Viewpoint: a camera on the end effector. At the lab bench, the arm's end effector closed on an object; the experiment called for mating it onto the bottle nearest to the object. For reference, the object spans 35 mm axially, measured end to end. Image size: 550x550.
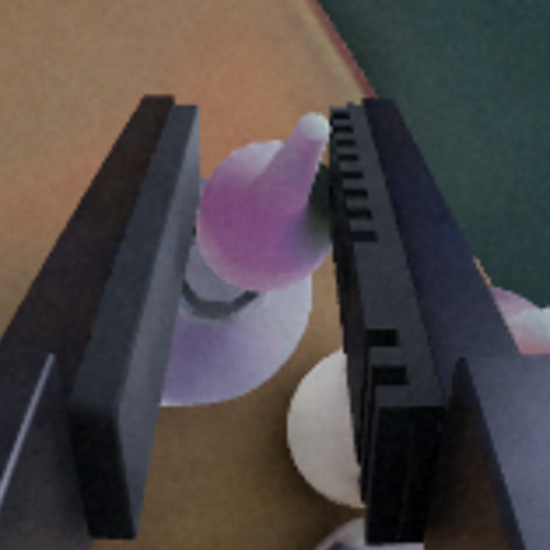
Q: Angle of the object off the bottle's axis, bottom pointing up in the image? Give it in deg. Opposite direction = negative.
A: -1
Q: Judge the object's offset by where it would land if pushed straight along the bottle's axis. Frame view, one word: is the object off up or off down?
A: up
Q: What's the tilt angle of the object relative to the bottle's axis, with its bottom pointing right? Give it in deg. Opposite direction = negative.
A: 1
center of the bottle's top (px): [218, 264]
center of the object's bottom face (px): [261, 228]
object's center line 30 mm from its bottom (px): [300, 144]
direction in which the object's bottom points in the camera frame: [-0.18, 0.34, 0.92]
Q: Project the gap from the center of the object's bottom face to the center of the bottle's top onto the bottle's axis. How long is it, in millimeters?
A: Unclear when looking along the axis: about 0 to 4 mm. A side view would help.
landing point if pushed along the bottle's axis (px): [259, 231]
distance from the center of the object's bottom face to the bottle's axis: 6.8 mm
